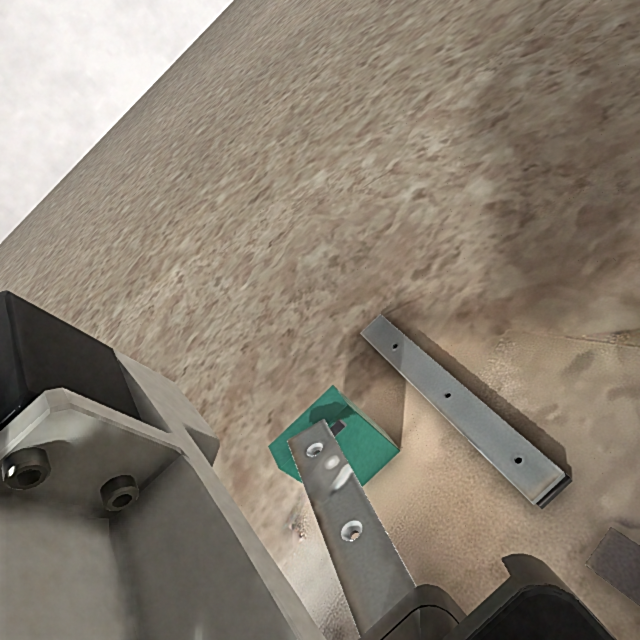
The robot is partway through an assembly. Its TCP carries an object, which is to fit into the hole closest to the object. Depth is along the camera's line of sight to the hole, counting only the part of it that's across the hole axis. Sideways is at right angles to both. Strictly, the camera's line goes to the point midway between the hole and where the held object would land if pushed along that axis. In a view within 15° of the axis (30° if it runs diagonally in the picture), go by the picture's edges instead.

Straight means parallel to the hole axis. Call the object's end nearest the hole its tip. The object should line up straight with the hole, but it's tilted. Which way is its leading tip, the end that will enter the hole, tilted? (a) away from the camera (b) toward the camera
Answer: a

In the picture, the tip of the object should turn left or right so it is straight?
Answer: left

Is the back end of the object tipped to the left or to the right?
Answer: left

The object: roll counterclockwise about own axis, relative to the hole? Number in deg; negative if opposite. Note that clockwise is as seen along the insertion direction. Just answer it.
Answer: -15

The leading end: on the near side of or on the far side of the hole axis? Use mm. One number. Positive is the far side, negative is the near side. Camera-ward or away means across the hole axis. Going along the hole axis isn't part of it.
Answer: -16
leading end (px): [306, 431]
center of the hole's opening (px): [325, 439]
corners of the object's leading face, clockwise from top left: [286, 440], [323, 418], [327, 423], [289, 445]
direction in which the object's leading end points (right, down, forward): [-0.26, -0.29, 0.92]
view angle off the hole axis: 48°
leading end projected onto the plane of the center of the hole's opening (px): [305, 428]
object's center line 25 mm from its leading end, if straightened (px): [325, 462]
